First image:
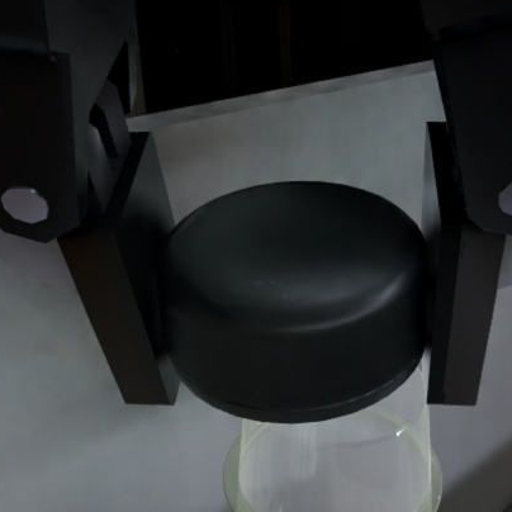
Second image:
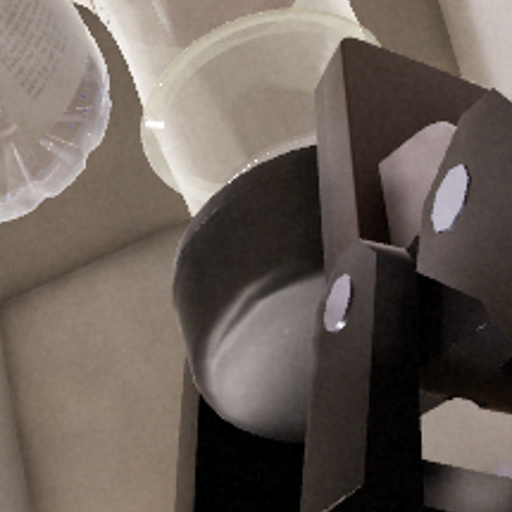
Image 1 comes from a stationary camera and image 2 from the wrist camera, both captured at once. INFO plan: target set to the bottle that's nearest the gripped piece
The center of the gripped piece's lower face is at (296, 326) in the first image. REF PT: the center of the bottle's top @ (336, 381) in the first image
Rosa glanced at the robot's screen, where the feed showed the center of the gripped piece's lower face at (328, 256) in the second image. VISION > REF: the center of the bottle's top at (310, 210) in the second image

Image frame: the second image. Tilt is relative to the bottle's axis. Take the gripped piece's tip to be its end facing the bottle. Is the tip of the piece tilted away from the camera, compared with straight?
Yes
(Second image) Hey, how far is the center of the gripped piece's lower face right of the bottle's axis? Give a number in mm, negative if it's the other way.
-0.1
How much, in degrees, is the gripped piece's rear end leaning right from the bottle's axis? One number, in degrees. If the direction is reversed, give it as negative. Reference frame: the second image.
-4
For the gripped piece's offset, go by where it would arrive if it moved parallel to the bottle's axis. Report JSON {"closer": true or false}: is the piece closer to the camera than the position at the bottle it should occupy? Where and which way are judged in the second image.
{"closer": true}
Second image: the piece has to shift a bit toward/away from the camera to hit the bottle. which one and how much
away, 8.2 mm
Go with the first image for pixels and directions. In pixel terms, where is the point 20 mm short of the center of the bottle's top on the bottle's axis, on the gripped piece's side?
(338, 277)
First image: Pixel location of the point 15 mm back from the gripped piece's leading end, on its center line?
(289, 245)
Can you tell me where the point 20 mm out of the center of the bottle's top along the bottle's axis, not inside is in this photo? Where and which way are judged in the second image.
(357, 324)
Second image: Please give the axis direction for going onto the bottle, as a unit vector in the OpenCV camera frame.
[-0.29, -0.67, 0.68]
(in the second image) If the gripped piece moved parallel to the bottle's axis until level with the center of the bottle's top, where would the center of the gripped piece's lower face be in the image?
(295, 176)
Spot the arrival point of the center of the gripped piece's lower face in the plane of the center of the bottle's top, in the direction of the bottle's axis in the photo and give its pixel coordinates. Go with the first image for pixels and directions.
(297, 400)
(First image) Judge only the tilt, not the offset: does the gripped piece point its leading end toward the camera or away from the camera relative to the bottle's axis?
away
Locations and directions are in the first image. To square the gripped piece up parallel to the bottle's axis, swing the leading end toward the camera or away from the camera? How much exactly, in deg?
toward, 7 degrees
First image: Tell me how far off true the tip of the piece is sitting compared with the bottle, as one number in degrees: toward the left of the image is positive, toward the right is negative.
-3°
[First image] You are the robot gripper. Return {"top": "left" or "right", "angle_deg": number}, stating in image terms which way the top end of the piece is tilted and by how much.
{"top": "left", "angle_deg": 3}
